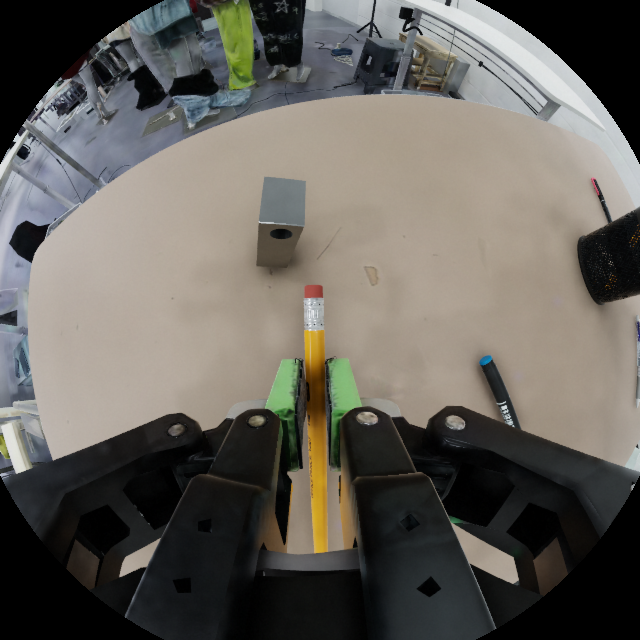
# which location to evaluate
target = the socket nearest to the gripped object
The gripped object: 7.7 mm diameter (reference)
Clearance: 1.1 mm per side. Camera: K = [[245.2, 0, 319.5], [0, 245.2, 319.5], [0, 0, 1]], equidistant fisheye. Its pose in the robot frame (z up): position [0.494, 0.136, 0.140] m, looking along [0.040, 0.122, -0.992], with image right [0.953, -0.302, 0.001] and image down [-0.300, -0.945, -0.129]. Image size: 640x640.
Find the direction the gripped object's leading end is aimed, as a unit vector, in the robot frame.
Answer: [0.28, 0.95, 0.16]
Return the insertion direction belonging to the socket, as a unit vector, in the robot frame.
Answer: [0.30, 0.95, 0.00]
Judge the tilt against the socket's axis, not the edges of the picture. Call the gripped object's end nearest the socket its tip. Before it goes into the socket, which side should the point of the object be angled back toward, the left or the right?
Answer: It should be angled back toward the right.
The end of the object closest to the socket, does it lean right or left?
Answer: It leans left.
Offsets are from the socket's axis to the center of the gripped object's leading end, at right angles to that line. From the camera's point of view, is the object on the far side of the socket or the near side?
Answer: The near side
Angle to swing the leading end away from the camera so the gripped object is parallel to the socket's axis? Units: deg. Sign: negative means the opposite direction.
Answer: 8.8
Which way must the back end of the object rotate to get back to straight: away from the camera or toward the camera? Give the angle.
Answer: Toward the camera, 8.8°
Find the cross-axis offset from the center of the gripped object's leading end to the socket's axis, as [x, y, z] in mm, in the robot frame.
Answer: [-13.5, 4.2, -5.6]
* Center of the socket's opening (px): [281, 234]
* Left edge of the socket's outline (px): [269, 234]
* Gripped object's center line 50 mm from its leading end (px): [316, 412]
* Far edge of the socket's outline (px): [281, 239]
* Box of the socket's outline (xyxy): [269, 228, 292, 239]
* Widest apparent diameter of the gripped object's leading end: 18 px
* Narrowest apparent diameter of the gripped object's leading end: 2 px
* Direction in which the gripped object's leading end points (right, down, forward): [-0.02, -1.00, -0.03]
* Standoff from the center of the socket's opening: 25.0 mm
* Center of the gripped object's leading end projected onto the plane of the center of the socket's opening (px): [313, 227]
